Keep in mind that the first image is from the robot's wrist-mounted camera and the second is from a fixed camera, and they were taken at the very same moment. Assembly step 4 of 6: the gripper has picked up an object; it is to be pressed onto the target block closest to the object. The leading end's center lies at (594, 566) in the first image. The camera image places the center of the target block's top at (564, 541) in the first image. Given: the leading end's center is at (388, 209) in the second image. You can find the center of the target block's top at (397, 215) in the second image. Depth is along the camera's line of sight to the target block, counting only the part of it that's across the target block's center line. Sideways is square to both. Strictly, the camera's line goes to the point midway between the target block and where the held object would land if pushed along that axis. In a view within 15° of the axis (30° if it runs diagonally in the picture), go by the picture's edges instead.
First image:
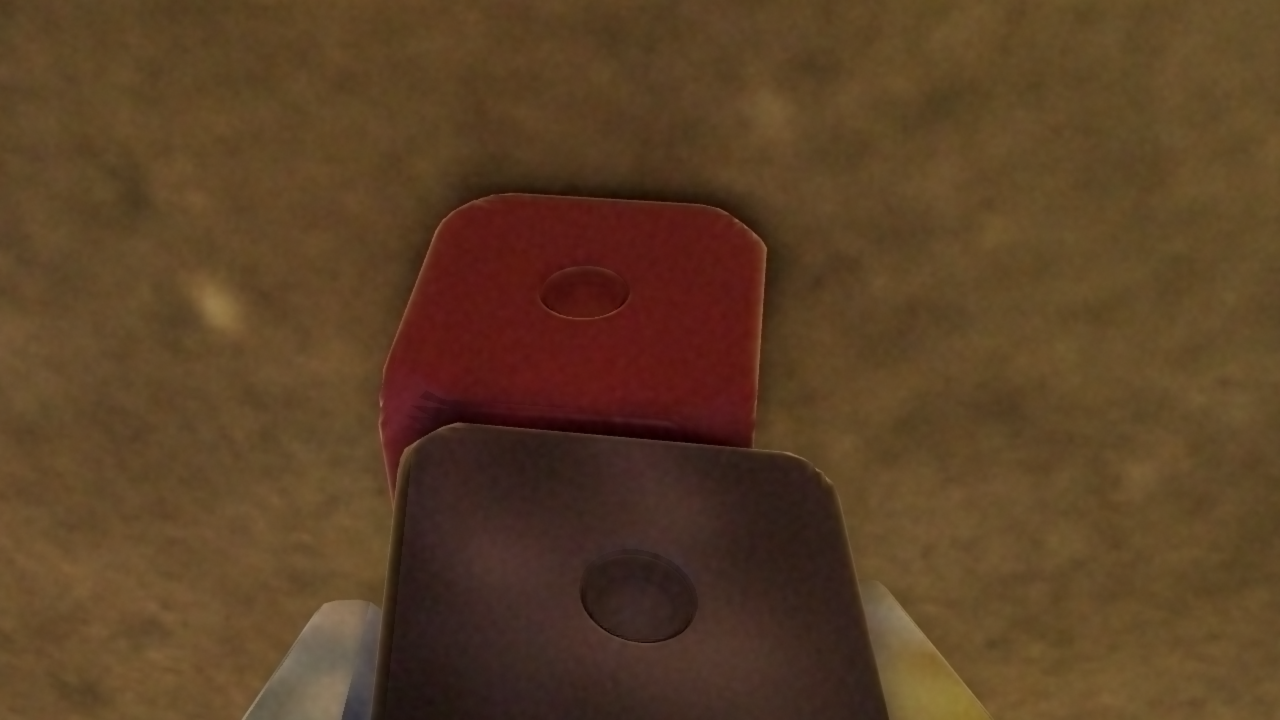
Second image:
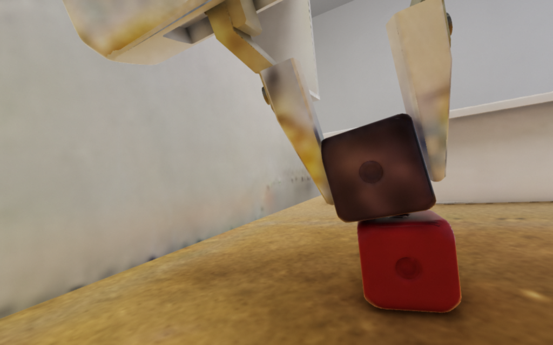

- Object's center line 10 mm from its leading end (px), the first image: (597, 657)
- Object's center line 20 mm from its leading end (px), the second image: (375, 164)
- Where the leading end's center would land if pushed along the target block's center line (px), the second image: (389, 215)
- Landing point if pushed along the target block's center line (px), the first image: (598, 541)
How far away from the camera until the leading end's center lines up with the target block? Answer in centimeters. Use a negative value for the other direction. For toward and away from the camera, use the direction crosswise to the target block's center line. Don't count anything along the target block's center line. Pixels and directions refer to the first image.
0.08
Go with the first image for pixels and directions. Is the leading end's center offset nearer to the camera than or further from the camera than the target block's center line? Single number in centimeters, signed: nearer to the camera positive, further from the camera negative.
0.08
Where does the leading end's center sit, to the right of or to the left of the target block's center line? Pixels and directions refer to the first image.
Right
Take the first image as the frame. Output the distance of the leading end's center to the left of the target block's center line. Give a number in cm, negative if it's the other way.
-0.31
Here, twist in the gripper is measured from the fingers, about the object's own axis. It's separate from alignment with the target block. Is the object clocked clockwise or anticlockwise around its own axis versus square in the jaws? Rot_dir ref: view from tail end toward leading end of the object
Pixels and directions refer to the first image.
Clockwise
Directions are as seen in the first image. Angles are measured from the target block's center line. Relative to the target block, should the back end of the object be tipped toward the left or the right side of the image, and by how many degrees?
Toward the left side, 9 degrees
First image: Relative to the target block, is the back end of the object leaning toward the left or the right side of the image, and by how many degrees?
Toward the right side, 9 degrees
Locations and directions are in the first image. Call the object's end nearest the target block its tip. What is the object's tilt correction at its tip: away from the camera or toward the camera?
The tip needs 2° toward the camera.
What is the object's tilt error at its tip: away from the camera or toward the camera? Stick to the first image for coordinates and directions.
The tip is off by 2° away from the camera.
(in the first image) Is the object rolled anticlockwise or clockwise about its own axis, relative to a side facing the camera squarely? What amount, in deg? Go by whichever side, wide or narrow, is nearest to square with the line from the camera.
10° clockwise
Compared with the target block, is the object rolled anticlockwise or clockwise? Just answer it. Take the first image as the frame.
Clockwise
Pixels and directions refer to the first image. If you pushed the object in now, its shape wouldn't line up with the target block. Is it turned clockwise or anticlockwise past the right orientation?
It's turned clockwise past it.
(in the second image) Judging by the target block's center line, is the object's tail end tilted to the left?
Yes
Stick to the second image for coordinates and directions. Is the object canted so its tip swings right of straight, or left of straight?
Right
